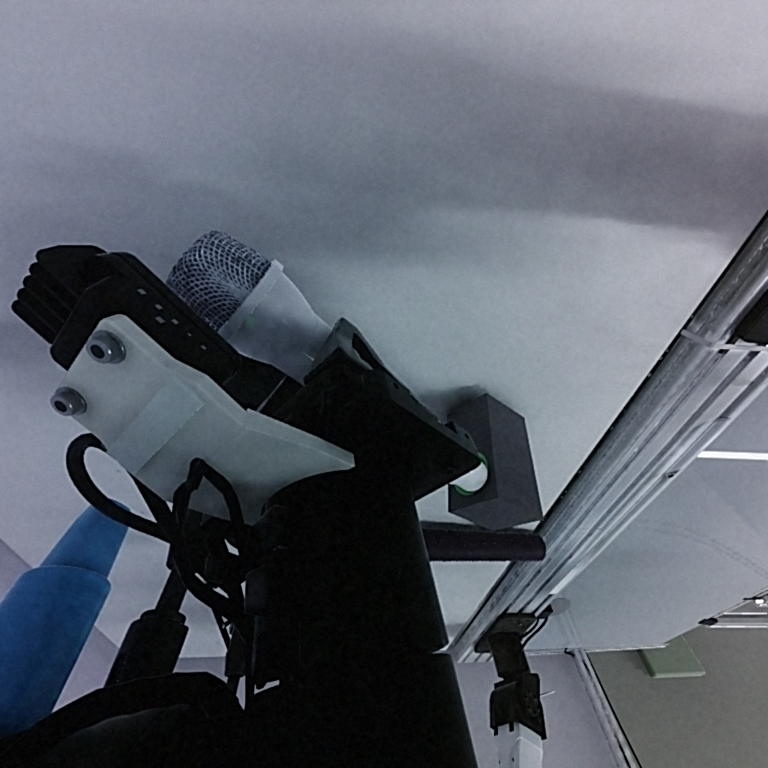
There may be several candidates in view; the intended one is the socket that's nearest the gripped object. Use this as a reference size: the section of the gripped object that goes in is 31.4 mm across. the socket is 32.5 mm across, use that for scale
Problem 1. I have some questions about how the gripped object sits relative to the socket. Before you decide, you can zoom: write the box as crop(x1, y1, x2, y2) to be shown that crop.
crop(410, 430, 510, 530)
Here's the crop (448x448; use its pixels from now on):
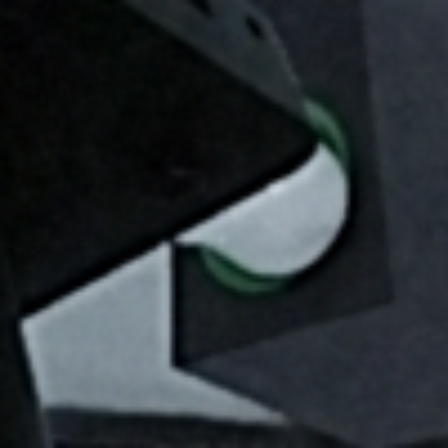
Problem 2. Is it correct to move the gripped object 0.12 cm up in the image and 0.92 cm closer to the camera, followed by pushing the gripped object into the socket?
No. That move goes the wrong way. Tilt the gripped object's rear end 7 degrees down in the image and 6 degrees farther from the camera, pivoting on its leading end. Shift the gripped object 0.12 cm up in the image and 0.92 cm farther from the camera. Then guide it straight in.
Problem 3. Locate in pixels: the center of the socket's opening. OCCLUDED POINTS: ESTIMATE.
(268, 191)
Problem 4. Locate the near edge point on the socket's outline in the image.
(329, 222)
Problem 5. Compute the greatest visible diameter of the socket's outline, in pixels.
180 px
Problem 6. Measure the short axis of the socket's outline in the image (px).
128 px
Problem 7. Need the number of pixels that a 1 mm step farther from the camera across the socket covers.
4.0
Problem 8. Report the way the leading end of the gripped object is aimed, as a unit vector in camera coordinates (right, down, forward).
[0.68, 0.55, 0.48]
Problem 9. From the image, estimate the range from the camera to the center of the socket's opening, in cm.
28.9 cm
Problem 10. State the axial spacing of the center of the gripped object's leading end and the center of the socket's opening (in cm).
0.36 cm
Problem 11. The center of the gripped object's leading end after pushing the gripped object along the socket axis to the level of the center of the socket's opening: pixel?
(299, 214)
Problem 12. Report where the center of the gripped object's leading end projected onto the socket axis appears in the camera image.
(254, 184)
